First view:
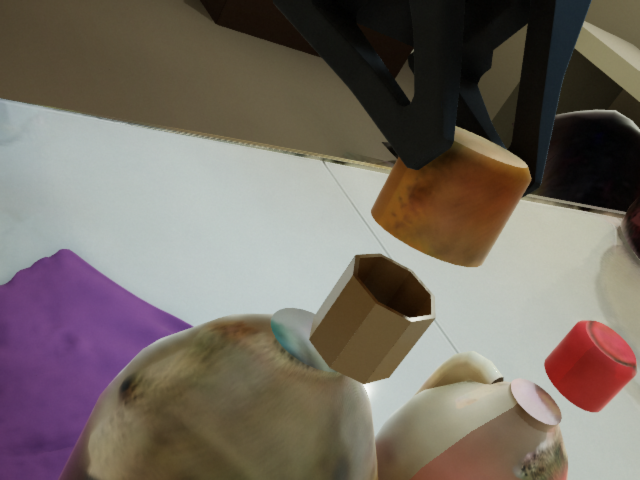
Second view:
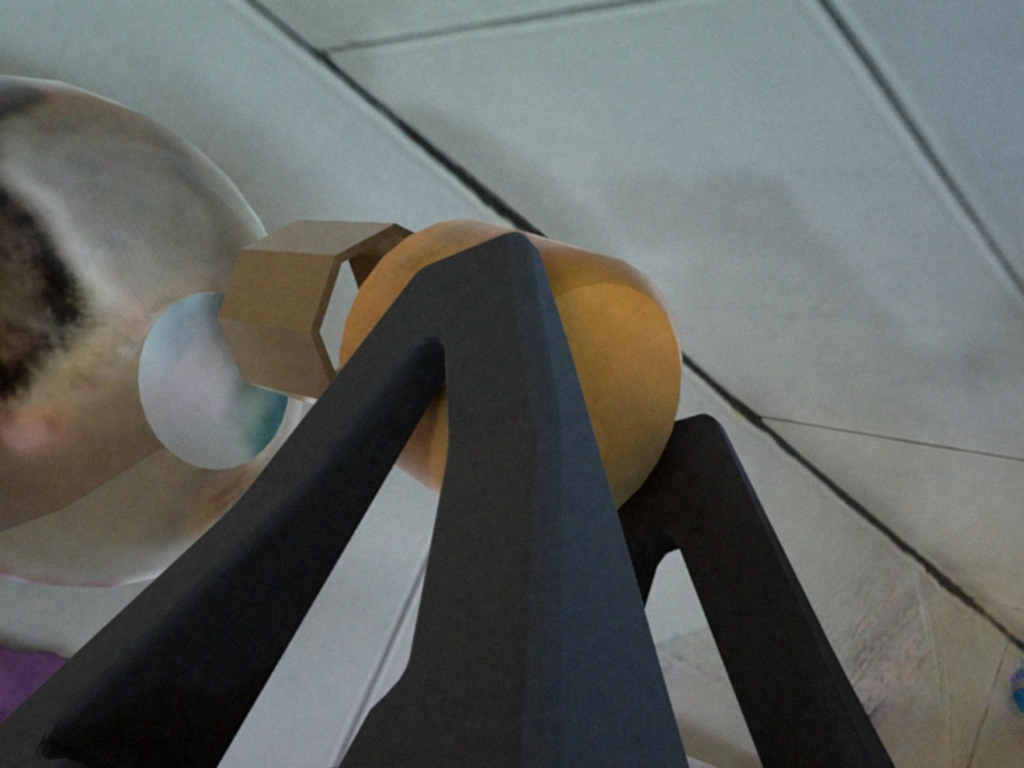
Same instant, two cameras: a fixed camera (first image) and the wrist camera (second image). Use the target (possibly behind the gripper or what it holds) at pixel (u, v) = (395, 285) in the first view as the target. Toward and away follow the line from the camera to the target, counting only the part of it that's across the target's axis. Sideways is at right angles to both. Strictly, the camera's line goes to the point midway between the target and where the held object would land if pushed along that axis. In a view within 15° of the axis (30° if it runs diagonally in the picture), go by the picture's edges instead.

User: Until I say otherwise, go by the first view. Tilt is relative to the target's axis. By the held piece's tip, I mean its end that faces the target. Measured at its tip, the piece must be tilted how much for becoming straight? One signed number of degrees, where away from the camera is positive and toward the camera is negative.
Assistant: +8°
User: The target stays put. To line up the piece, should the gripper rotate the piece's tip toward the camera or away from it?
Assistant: Rotate the tip 8° away from the camera.
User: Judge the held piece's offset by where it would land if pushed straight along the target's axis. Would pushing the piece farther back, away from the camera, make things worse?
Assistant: Yes
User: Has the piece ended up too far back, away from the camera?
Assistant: Yes
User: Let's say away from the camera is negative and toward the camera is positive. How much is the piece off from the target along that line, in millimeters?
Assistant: -3.5 mm
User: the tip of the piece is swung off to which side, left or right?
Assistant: right
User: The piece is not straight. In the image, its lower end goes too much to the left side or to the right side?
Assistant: right
